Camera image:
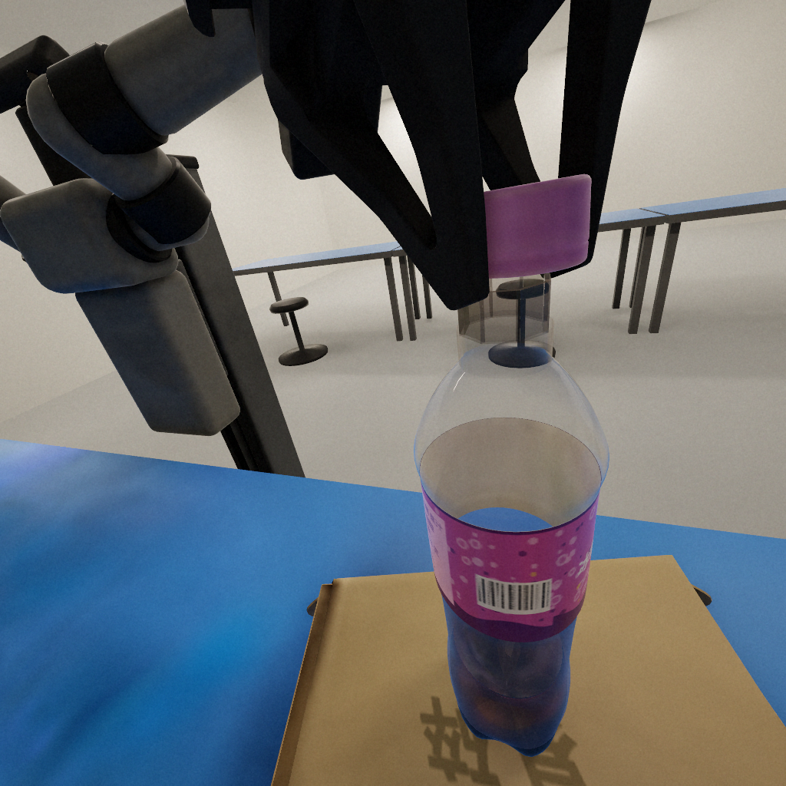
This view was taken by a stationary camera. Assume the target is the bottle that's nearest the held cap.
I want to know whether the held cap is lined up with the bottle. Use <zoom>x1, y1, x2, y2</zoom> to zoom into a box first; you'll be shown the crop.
<zoom>420, 120, 630, 330</zoom>
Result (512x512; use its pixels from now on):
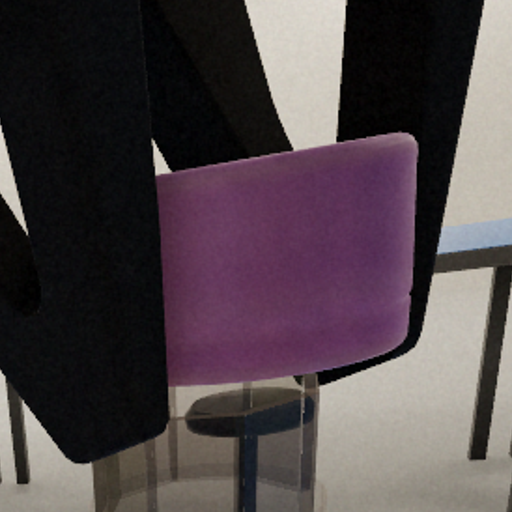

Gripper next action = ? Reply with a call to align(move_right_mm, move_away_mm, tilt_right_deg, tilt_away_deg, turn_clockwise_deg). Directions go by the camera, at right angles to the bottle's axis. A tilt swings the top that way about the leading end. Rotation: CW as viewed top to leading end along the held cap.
align(-3.5, 3.8, 0, 0, 0)

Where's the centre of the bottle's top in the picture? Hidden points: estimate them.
(202, 392)

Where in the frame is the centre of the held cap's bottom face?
(237, 352)

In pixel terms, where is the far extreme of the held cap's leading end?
(235, 329)

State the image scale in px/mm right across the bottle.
9.7

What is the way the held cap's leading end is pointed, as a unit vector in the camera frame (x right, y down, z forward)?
[0.15, 0.87, 0.46]

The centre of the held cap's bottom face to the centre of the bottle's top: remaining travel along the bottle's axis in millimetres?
4 mm

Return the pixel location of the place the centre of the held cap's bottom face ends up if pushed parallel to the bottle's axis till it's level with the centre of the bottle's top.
(237, 397)
